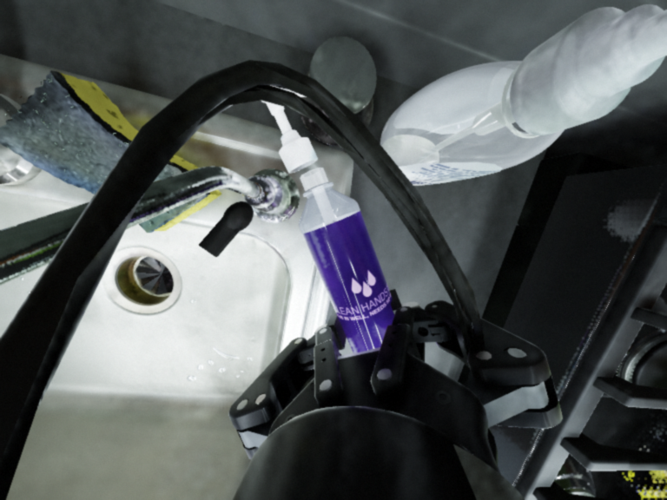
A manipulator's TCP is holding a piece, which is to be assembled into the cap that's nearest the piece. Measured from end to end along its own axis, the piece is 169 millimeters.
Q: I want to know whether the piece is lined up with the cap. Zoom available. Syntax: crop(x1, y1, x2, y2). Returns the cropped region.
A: crop(230, 120, 380, 270)
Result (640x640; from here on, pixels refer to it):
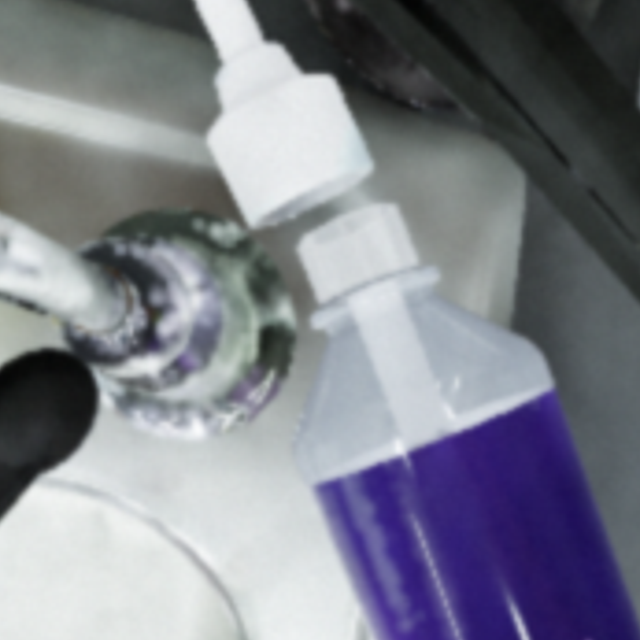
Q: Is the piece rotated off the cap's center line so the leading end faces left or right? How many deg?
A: Right, 3°
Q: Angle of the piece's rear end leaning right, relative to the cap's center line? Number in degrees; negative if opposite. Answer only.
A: -3
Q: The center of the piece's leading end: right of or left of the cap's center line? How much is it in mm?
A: Right, 3 mm
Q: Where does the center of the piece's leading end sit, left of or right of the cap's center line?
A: Right
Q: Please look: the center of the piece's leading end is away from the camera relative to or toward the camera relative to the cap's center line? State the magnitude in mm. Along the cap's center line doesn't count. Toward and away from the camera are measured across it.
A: Hard to tell from this view: probably between 8 mm toward and 11 mm away. A closer look or another angle would help.
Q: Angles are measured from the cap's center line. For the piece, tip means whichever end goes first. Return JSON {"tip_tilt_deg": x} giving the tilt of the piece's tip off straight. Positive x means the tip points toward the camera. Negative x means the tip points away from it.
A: {"tip_tilt_deg": -6}
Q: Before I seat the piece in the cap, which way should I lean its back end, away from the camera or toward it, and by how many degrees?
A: Away from the camera, by 6 degrees.
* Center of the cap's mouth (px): (311, 197)
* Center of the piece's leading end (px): (346, 226)
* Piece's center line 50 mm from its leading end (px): (453, 496)
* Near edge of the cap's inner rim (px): (307, 190)
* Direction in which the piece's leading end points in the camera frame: [-0.37, -0.91, -0.19]
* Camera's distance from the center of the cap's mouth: 16.0 cm
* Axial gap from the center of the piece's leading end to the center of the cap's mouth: 7 mm
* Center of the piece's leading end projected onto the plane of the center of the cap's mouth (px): (327, 184)
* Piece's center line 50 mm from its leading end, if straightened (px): (465, 485)
